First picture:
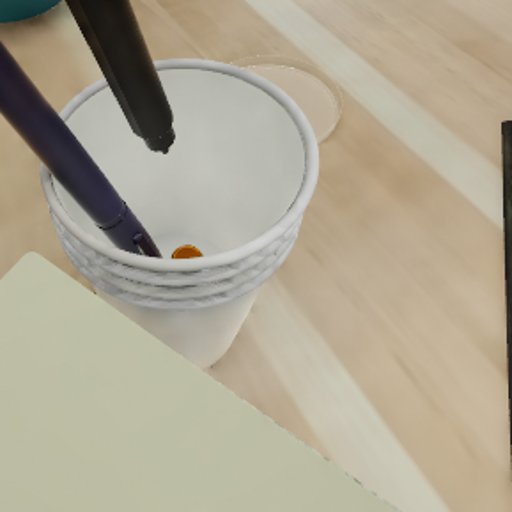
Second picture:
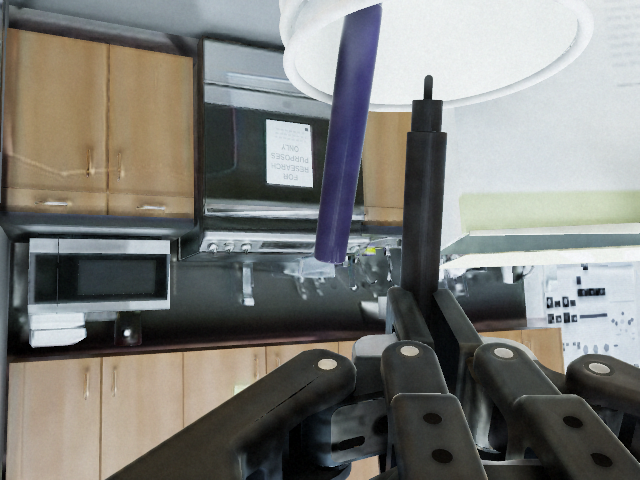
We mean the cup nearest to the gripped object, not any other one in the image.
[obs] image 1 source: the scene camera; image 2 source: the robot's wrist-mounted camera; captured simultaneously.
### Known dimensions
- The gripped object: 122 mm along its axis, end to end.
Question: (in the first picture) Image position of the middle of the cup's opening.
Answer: [174, 147]
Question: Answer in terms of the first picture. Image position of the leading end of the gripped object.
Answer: [166, 152]
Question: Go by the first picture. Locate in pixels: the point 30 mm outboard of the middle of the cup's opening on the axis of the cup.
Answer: [173, 61]
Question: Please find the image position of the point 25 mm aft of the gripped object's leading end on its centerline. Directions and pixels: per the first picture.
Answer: [141, 97]
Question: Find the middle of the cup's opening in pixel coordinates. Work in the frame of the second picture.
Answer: [431, 63]
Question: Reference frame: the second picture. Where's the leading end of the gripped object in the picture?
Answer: [428, 74]
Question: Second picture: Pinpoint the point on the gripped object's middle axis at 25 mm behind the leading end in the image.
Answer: [424, 166]
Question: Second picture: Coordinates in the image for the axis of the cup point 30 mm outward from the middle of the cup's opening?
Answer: [438, 173]
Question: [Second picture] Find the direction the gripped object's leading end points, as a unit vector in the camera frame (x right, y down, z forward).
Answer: [0.02, -0.99, -0.17]
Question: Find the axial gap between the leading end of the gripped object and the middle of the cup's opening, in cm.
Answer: 0.15
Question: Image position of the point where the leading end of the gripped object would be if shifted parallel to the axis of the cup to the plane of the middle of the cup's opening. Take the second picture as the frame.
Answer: [428, 69]
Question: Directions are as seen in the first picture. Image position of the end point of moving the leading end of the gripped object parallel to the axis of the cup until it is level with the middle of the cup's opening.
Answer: [166, 155]
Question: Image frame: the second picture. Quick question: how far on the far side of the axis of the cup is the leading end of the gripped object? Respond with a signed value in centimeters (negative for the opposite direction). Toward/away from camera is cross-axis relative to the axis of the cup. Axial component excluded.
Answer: 0.36
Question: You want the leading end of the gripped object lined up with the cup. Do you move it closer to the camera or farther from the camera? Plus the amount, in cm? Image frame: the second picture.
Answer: 0.36 cm closer
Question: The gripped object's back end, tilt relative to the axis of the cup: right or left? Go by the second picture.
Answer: Left
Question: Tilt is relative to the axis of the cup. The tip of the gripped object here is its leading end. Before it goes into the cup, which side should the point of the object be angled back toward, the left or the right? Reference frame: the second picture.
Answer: It should be angled back toward the left.
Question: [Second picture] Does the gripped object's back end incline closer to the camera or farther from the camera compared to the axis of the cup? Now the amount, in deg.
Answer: 14.5° farther
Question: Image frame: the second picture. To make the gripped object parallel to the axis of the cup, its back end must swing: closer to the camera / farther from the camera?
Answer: Closer
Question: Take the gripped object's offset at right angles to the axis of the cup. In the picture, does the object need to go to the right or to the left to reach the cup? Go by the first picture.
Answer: It needs to go to the right.
